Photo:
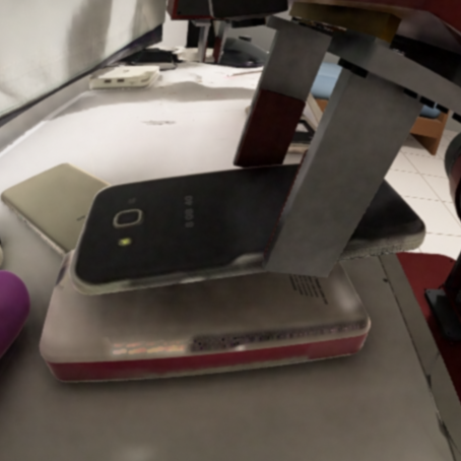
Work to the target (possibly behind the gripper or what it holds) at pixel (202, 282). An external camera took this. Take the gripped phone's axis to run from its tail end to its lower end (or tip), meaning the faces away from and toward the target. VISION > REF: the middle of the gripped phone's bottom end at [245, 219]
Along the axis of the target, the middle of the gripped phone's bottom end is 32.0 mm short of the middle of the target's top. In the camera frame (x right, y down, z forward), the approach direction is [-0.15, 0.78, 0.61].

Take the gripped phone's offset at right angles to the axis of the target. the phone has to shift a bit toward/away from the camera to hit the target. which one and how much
toward, 6.5 mm

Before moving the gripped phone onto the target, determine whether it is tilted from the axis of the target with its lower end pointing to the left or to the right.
Right

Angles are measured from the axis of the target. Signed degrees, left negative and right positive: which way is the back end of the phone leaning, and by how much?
-7°

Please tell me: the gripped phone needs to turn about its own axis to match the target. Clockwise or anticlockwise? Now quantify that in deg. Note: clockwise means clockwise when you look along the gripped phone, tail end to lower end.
Anticlockwise, 1°

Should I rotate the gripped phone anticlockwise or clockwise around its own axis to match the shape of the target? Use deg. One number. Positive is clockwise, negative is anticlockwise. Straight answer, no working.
-1

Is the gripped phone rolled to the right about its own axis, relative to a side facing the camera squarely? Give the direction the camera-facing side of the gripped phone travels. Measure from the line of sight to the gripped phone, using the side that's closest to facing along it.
Yes

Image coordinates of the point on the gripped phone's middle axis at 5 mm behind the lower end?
[245, 210]

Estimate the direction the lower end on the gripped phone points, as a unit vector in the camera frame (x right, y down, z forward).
[-0.04, 0.77, 0.63]

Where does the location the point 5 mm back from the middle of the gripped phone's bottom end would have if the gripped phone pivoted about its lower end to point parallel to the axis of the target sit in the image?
[246, 209]

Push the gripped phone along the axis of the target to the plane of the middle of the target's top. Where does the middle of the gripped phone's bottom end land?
[241, 274]
